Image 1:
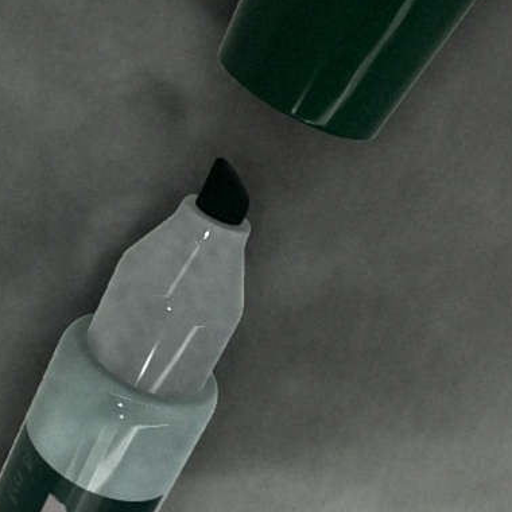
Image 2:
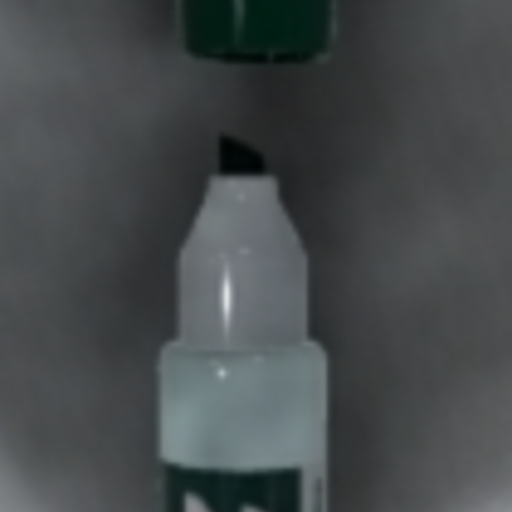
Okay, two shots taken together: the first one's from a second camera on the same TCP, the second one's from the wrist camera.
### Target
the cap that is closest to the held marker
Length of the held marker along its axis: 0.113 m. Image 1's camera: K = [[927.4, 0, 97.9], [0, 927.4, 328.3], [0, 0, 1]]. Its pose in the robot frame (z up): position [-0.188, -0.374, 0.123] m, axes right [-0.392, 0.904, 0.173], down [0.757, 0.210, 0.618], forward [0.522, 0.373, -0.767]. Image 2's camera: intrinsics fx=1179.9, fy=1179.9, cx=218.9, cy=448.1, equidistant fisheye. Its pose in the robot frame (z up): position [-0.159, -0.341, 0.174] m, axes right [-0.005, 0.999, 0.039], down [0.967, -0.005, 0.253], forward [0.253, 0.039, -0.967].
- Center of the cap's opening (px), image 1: (296,94)
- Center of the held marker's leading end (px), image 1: (230,162)
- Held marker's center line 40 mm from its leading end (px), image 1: (72,482)
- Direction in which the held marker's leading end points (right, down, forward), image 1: [0.37, -0.80, -0.47]
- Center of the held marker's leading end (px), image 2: (233,133)
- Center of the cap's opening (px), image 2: (256,57)
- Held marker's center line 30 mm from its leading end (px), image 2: (234,421)
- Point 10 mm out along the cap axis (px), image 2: (255,153)
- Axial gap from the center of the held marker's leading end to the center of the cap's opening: 8 mm
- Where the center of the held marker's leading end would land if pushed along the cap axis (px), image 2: (233,57)
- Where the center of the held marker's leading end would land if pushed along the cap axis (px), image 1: (273,85)

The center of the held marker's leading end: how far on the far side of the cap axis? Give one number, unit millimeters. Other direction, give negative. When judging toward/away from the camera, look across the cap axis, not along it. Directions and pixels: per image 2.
0

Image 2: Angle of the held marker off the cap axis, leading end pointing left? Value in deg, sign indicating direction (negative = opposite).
0.7

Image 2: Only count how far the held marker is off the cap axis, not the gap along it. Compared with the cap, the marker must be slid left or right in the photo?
Right

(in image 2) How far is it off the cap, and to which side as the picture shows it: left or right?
2 mm to the left

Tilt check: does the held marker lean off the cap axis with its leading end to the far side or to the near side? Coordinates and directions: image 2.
Far side

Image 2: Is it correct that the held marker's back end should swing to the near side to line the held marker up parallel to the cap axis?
No
